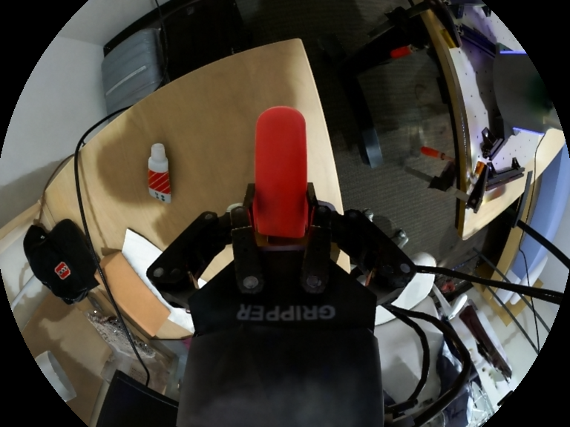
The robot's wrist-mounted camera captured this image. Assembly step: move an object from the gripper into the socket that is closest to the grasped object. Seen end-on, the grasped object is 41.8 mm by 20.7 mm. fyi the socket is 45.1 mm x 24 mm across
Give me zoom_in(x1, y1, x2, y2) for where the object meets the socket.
zoom_in(170, 60, 420, 310)
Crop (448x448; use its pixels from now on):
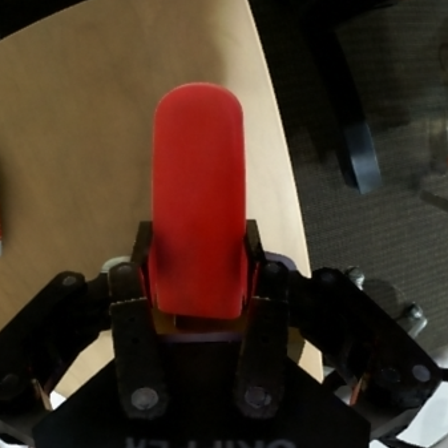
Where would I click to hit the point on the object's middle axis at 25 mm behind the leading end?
[200, 262]
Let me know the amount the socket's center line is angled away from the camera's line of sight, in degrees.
43.5
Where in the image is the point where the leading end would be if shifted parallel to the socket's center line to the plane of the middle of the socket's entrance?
[200, 309]
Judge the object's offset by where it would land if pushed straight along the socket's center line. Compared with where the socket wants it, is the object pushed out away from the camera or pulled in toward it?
Pushed out
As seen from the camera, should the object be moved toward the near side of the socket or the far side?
near
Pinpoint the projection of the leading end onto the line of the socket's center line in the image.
[217, 305]
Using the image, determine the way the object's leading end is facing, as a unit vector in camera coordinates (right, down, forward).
[0.00, 0.80, 0.60]
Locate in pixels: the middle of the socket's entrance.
[217, 312]
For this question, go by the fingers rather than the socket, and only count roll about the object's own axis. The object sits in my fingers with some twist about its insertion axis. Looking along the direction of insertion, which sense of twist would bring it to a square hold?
Counterclockwise
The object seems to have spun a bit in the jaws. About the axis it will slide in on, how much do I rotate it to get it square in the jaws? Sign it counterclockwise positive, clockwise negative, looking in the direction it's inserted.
9.2°
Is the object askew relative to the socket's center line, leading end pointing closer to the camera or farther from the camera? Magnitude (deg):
3.5° closer
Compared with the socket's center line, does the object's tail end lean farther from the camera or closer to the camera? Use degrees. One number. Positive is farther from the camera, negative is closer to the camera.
3.5
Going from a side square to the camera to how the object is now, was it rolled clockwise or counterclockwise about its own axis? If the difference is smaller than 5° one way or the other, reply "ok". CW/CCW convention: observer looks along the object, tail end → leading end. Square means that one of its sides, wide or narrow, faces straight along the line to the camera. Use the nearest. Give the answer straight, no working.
clockwise
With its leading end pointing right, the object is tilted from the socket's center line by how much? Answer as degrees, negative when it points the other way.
-0.1
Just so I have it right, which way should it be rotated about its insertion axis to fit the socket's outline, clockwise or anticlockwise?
Anticlockwise
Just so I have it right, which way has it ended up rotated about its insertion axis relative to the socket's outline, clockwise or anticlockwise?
Clockwise
